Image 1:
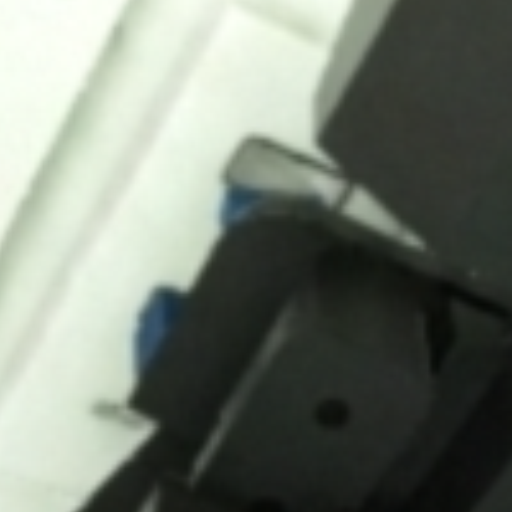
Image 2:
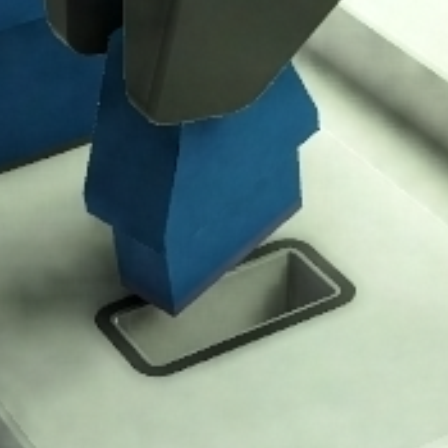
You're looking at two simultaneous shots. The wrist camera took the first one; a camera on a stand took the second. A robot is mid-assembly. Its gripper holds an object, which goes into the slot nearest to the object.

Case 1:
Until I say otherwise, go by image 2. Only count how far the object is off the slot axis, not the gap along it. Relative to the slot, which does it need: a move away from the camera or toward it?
toward
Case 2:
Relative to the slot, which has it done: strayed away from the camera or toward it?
away
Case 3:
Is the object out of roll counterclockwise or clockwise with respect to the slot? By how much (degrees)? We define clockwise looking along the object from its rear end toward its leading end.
16.3° counterclockwise
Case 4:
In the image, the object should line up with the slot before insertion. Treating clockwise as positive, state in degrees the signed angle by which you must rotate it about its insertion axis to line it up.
+16.3°
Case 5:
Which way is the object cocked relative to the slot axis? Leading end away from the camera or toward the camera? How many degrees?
6.6° away
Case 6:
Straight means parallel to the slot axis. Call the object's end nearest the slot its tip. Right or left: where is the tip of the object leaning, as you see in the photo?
right
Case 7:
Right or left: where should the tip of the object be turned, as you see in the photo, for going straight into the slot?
left
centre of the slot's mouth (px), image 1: (289, 181)
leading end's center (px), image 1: (270, 206)
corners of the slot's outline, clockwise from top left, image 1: (251, 143), (346, 184), (325, 216), (231, 177)
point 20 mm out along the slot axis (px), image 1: (304, 243)
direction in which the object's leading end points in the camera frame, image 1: [-0.27, -0.38, 0.88]
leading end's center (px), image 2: (213, 245)
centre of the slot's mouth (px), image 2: (225, 304)
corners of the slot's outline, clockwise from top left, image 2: (112, 317), (290, 248), (338, 291), (155, 364)
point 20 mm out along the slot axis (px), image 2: (225, 122)
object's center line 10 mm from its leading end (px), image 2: (203, 165)
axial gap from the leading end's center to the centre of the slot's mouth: 3 mm
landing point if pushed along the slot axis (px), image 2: (213, 270)
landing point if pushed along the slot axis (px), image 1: (268, 198)
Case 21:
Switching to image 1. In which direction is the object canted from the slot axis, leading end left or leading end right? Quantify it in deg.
7.7° left
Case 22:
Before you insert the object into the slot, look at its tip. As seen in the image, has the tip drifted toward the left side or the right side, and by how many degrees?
The left side, 7.7 degrees
